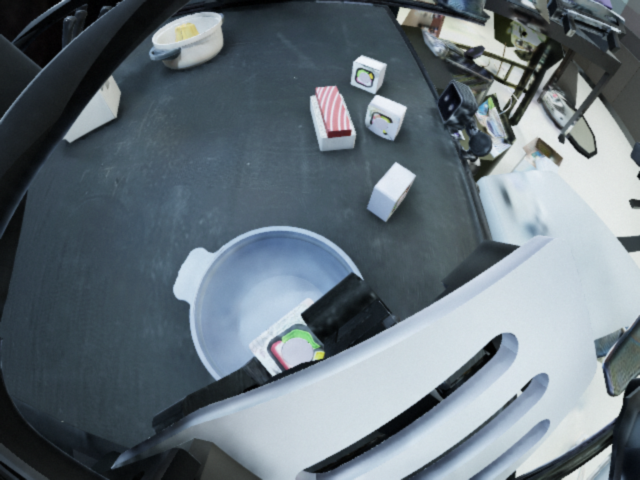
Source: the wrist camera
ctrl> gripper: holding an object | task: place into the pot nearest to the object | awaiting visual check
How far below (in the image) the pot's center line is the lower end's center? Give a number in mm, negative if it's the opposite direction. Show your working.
Lower end at [303, 341], pot at [277, 311]
Gap along the axis ≈ 11.1 mm
Pushed straight in, it lands at [303, 342]
Its miss has a component of 30.3 px toward the bottom of the picture
Scale that way ≈ 1.57 px/mm
Offset = 30.3 / 1.57 = 19.3 mm
=> 19.3

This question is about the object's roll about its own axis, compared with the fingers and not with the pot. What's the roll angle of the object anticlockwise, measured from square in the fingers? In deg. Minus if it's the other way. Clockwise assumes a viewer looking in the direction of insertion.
1

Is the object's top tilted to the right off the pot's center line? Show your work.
Lower end at [303, 341]
20 mm back along its center line: [298, 351]
If it were straight, that would be at [302, 338]
The difference has a component of 3.8 px to the left
At about 1.96 px/mm, that's 3.8 / 1.96 = 1.9 mm
Its top leans asin(1.9 / 20) = 5° that way, so its lower end points to the right
=> No

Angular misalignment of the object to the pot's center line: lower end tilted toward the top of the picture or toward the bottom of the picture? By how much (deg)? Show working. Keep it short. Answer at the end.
Lower end at [303, 341]
20 mm back along its center line: [298, 351]
If it were straight, that would be at [302, 338]
The difference has a component of 12.6 px toward the bottom of the picture
At about 1.91 px/mm, that's 12.6 / 1.91 = 6.6 mm
Its top leans asin(6.6 / 20) = 19° that way, so its lower end points toward the top of the picture
=> 19° up

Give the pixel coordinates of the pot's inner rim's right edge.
[367, 311]

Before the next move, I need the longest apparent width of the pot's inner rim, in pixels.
171

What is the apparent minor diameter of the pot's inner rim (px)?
169

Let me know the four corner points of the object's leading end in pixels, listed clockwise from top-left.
[258, 335], [309, 296], [349, 345], [298, 382]

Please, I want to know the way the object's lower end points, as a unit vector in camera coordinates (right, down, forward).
[0.07, 0.08, 0.99]
